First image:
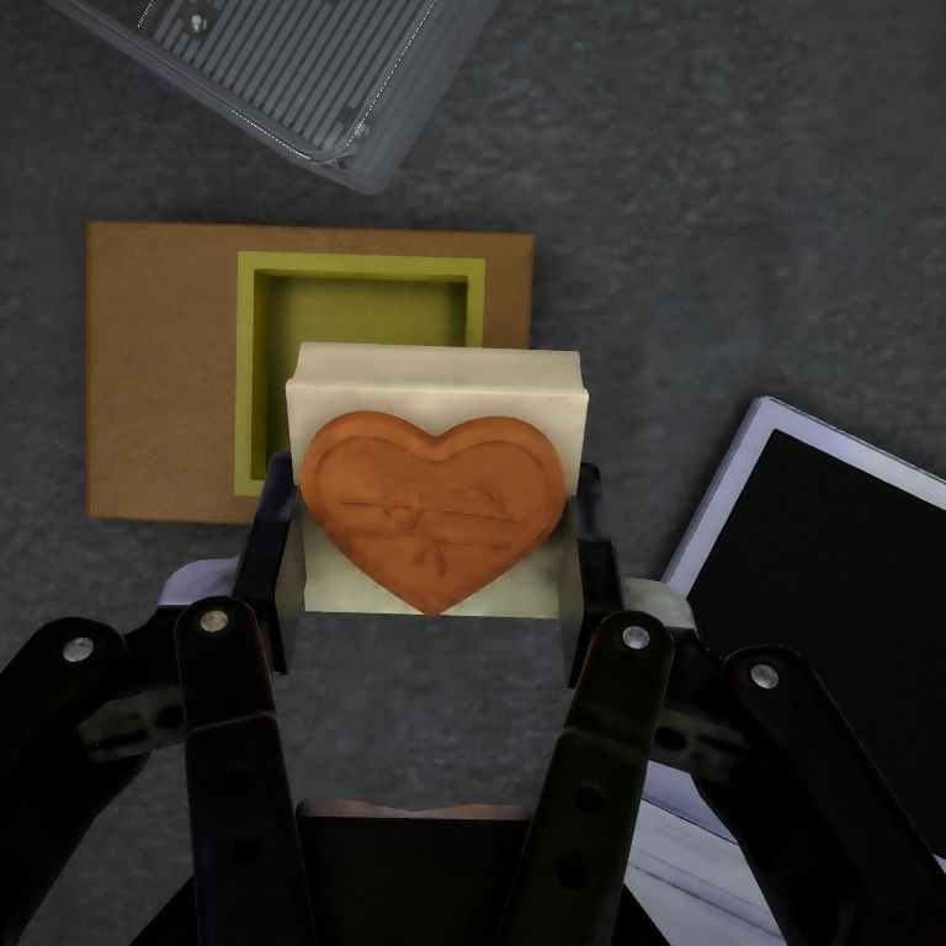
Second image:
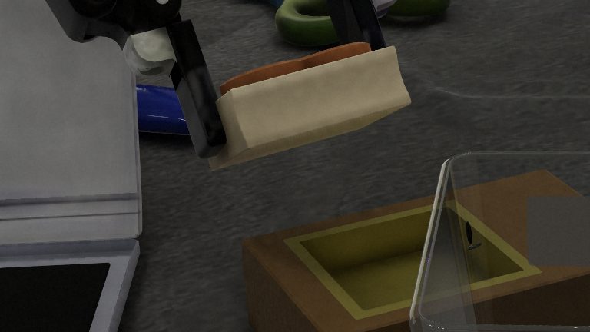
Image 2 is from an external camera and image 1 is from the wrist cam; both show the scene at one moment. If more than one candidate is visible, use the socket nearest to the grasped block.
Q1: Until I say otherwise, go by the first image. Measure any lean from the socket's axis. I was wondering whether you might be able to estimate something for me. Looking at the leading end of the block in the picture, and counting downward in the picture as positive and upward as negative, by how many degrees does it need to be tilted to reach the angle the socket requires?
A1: +28.5°
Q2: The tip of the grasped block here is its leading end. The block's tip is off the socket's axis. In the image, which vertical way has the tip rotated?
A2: Up
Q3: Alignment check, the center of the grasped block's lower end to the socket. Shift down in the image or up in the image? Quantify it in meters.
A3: up, 0.0173 m
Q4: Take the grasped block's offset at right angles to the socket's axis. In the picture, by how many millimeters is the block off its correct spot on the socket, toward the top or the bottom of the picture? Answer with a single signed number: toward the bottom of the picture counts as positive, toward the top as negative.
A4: +17.3 mm
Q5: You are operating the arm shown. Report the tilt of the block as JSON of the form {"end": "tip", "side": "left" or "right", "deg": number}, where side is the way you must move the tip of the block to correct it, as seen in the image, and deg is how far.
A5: {"end": "tip", "side": "right", "deg": 2.2}
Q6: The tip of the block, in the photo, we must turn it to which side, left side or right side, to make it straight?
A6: right
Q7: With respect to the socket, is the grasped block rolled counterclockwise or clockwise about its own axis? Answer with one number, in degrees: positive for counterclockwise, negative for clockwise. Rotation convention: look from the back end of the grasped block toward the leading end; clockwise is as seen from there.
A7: -0.6
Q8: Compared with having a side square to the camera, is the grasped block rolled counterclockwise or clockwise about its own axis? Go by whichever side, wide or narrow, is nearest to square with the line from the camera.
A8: counterclockwise
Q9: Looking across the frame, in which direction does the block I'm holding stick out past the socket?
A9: To the right.
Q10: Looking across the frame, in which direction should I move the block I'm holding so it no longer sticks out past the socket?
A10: To the left.
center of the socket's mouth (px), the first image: (357, 379)
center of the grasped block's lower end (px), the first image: (438, 461)
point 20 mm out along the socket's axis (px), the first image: (341, 377)
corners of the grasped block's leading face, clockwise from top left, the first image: (301, 340), (578, 350), (554, 563), (318, 556)
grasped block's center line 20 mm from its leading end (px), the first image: (434, 520)
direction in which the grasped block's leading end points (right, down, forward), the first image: [0.00, -0.55, 0.84]
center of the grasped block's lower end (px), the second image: (308, 138)
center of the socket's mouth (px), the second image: (408, 255)
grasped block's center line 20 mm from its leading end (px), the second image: (288, 74)
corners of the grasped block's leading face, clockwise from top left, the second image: (210, 171), (248, 149), (412, 102), (361, 128)
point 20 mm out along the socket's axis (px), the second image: (405, 196)
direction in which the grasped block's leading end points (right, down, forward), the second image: [0.29, 0.96, -0.05]
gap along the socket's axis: 0.0381 m
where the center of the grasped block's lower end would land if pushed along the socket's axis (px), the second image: (317, 251)
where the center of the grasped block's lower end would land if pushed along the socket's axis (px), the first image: (451, 450)
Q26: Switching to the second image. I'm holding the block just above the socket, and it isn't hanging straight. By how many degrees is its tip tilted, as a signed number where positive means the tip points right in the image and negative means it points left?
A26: 13.1°
